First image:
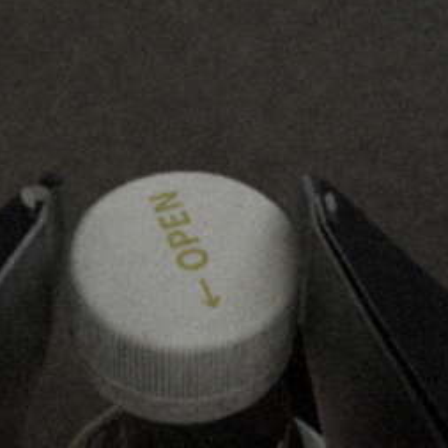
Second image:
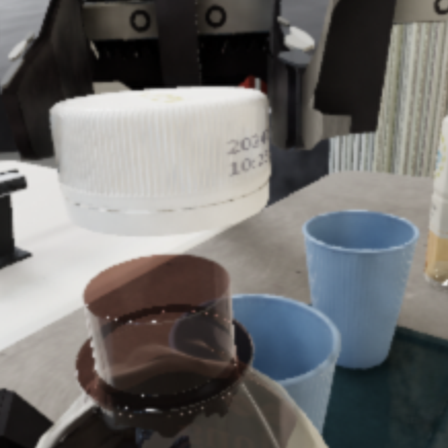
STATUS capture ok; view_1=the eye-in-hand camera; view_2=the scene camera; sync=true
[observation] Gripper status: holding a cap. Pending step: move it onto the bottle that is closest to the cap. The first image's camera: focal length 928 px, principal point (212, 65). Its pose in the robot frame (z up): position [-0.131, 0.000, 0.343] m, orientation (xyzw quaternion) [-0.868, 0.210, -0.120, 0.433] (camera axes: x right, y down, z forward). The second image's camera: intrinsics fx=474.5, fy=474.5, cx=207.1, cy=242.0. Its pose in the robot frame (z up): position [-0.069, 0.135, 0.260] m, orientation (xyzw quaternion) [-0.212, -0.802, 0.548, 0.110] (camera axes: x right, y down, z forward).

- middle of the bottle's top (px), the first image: (206, 402)
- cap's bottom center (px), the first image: (183, 324)
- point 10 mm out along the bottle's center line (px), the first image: (207, 359)
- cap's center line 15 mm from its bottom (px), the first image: (184, 249)
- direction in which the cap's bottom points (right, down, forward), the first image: [-0.02, 0.80, 0.60]
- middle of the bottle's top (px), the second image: (157, 282)
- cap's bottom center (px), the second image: (168, 200)
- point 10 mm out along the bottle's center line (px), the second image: (151, 226)
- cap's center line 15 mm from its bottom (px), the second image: (159, 97)
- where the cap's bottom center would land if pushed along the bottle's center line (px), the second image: (176, 287)
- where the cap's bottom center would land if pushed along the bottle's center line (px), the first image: (183, 389)

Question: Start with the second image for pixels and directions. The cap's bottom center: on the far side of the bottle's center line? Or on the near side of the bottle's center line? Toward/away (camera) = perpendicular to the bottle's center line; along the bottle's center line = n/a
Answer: near side

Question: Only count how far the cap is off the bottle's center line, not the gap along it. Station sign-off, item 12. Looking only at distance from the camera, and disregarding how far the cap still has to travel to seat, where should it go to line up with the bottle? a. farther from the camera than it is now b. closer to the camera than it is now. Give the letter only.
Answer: a

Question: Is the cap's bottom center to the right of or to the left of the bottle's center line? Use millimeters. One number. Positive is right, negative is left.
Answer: 3

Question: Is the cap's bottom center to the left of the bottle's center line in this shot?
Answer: no

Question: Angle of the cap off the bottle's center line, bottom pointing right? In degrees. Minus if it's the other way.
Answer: 0

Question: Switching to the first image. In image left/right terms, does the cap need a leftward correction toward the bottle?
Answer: No

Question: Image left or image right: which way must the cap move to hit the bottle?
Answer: Image right
